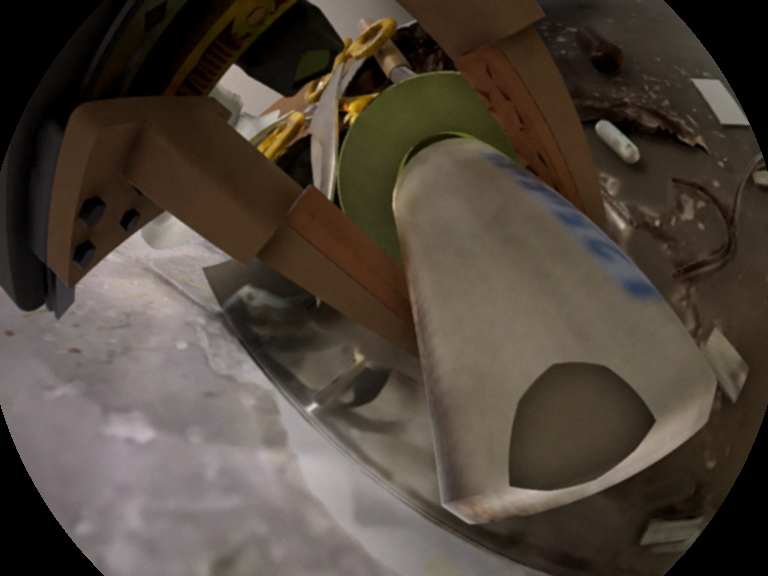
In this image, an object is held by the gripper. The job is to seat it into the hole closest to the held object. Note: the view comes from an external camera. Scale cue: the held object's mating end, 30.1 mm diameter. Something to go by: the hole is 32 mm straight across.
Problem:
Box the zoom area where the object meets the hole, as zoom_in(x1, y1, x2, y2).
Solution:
zoom_in(220, 40, 610, 430)
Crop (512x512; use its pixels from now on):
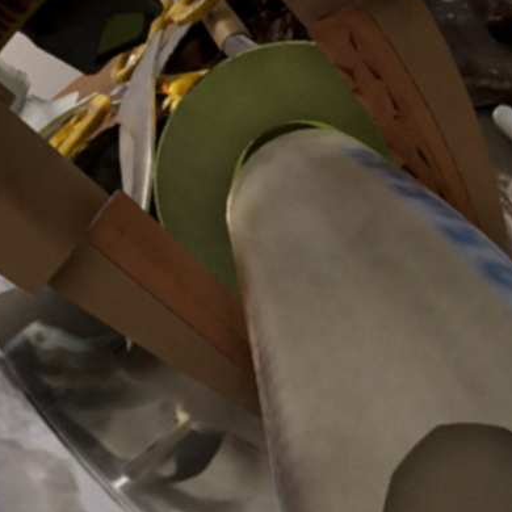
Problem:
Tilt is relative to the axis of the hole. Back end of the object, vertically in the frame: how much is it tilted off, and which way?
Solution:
11°, down
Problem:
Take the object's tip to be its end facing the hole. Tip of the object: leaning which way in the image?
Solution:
Left
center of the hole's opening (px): (305, 193)
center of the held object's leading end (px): (311, 210)
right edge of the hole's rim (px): (375, 200)
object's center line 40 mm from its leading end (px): (409, 395)
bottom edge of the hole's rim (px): (299, 261)
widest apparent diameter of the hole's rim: 144 px
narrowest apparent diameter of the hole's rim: 139 px
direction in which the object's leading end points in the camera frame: [-0.03, -0.67, 0.74]
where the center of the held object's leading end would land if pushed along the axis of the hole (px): (303, 193)
